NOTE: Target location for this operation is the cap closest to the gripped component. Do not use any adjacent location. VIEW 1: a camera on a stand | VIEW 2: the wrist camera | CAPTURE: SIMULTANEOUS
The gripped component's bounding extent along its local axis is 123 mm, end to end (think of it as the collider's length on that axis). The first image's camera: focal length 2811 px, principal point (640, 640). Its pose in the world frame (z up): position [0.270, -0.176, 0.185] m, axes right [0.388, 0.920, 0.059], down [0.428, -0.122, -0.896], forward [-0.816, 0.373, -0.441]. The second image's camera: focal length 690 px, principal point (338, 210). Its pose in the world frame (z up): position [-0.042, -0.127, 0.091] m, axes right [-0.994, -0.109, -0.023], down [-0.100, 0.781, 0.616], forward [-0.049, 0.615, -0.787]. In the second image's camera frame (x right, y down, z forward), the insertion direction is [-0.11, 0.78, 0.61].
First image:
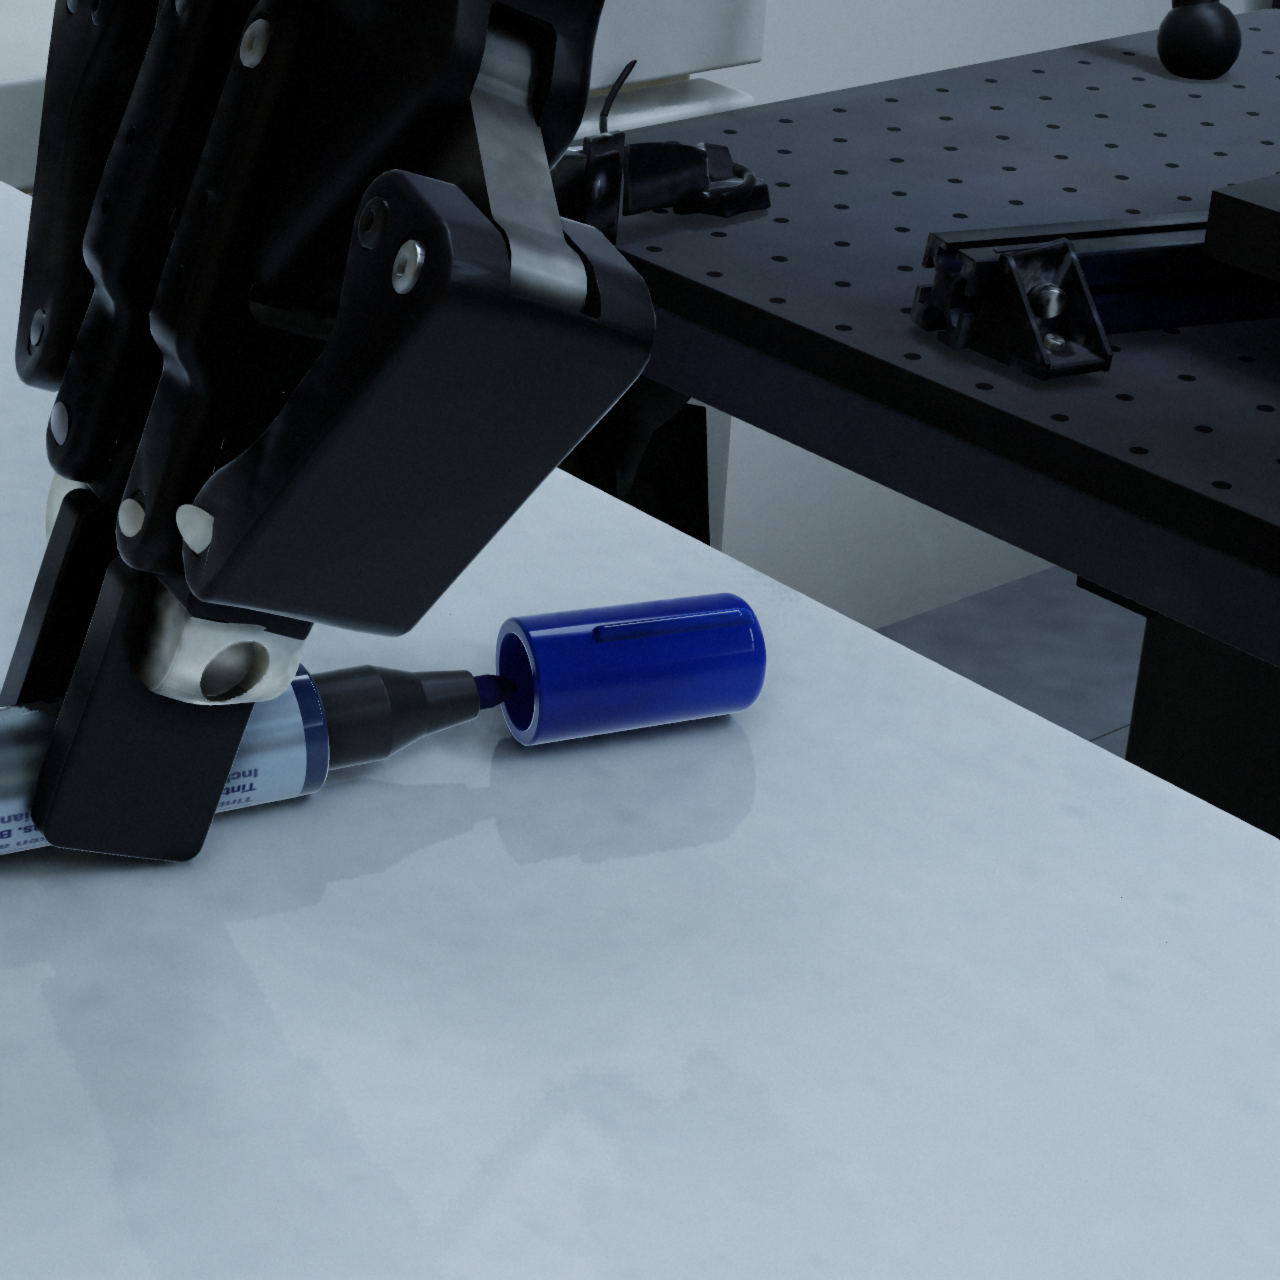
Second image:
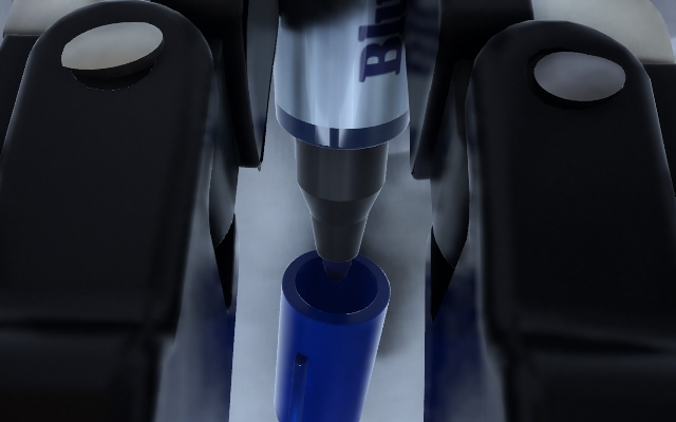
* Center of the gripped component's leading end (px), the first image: (516, 686)
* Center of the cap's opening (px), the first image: (516, 681)
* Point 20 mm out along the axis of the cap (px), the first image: (377, 700)
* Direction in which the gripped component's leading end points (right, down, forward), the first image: [0.89, -0.16, 0.44]
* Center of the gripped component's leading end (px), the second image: (336, 280)
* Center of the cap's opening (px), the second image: (336, 283)
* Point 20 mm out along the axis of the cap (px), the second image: (351, 184)
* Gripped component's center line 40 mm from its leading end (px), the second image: (345, 52)
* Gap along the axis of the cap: 0 mm
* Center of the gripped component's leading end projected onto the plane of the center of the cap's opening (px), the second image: (336, 280)
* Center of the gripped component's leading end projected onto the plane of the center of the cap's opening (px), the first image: (516, 685)

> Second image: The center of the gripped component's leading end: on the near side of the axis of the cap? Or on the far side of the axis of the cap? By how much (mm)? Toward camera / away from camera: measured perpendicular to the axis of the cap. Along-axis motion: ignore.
Far side, 1 mm

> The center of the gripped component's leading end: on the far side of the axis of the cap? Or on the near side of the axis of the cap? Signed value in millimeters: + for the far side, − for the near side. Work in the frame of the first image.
0
